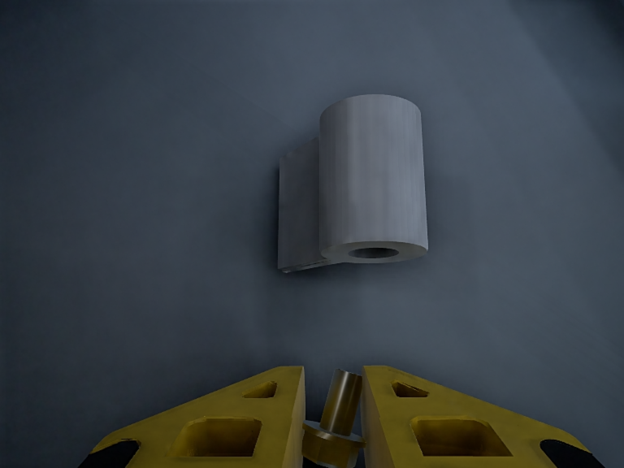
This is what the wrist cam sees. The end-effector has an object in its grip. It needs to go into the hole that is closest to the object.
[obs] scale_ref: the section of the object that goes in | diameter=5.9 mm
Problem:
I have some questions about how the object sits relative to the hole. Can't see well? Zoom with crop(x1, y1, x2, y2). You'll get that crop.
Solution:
crop(230, 128, 570, 468)
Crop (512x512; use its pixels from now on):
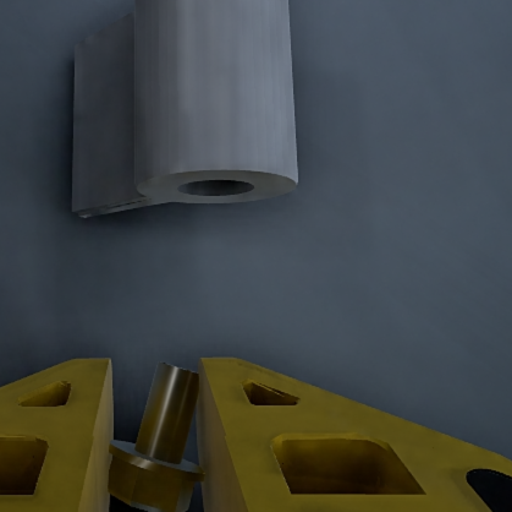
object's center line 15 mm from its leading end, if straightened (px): (182, 494)
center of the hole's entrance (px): (215, 188)
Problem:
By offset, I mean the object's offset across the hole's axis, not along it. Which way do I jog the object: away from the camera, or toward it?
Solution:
toward
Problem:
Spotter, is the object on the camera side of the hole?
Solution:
No
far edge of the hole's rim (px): (214, 196)
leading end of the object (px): (180, 368)
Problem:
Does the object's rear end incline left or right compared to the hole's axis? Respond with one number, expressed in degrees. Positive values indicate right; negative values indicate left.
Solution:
-16
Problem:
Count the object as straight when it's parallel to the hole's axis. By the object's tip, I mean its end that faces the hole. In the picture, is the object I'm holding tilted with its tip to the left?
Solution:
No
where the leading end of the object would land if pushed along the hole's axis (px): (178, 200)
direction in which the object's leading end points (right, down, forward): [0.28, -0.93, 0.22]
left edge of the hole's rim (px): (177, 188)
